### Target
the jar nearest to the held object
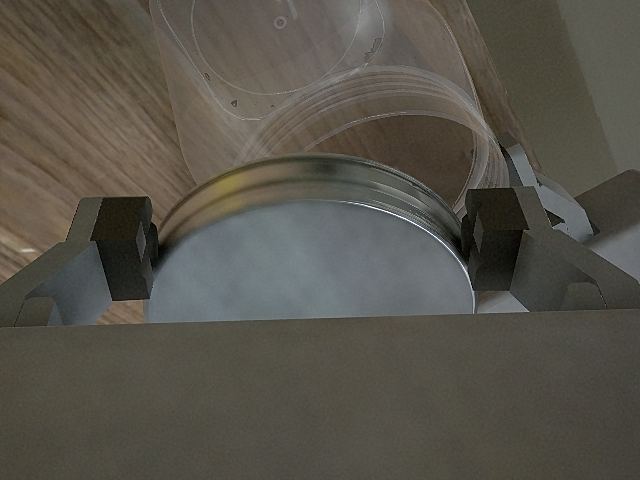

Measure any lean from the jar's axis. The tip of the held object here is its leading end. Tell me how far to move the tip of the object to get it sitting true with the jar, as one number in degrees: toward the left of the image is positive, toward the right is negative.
13°

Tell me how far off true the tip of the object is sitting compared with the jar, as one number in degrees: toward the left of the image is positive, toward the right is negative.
-13°

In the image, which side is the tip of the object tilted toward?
Right

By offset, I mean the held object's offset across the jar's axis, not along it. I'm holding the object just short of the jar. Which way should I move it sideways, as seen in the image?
Right.
